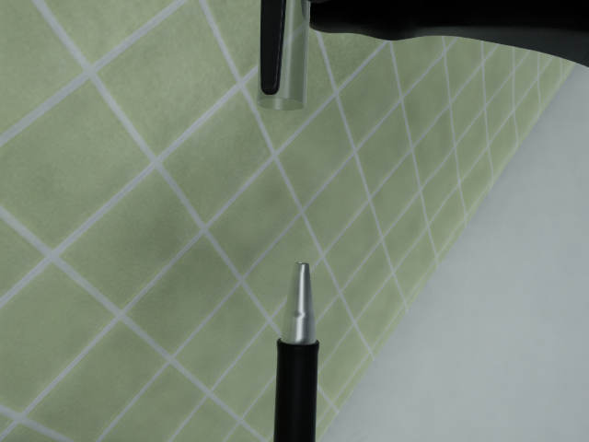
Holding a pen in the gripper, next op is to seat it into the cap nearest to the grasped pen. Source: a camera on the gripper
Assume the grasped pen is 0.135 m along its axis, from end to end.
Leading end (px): (301, 262)
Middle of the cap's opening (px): (281, 104)
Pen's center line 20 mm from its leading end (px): (297, 364)
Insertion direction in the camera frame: [0.05, -1.00, 0.02]
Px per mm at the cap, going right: 5.1
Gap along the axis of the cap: 30.9 mm
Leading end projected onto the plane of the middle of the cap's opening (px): (308, 107)
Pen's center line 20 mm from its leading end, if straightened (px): (296, 364)

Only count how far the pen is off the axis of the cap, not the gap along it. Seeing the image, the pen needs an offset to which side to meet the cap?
The left

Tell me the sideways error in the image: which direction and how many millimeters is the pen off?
Right, 5.4 mm

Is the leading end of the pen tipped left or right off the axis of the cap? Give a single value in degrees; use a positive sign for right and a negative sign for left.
0
